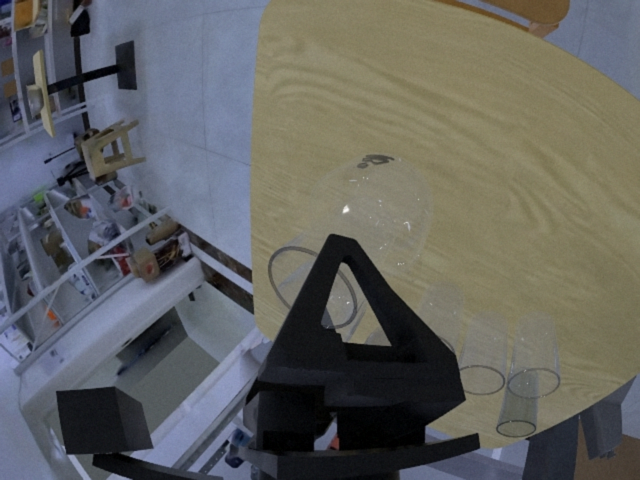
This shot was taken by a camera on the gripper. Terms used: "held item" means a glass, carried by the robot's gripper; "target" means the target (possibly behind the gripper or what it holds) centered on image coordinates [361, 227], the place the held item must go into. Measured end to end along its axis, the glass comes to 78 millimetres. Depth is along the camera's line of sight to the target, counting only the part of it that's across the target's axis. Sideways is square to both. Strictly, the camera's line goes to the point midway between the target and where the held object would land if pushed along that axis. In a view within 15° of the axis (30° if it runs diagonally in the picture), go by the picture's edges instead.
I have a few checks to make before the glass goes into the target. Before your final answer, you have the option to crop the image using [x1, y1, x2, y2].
[280, 60, 520, 300]
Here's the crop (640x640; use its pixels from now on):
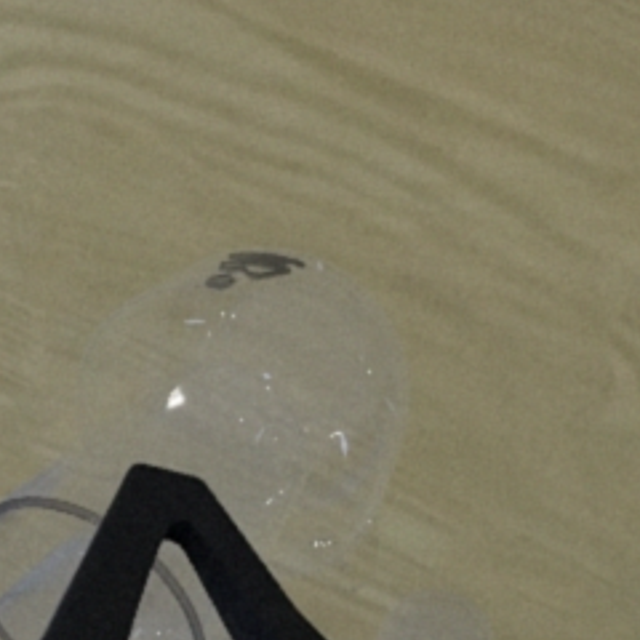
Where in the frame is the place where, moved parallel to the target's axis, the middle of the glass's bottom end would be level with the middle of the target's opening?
x=232, y=433
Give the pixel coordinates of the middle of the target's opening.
x=218, y=447
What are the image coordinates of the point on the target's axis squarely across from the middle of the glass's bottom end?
x=214, y=451
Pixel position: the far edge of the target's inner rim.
x=145, y=533
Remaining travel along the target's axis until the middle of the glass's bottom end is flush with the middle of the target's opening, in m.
0.0025 m
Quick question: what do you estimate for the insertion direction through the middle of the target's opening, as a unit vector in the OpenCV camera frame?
[0.51, -0.50, 0.70]
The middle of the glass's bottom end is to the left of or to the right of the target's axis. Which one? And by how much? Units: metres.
0.0005 m right
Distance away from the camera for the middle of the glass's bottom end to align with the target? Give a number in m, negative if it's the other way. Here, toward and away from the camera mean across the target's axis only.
+0.0069
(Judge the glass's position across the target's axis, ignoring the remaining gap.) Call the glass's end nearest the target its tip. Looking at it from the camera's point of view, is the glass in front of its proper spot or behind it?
front
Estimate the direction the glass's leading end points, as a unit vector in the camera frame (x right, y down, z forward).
[0.50, -0.50, 0.71]
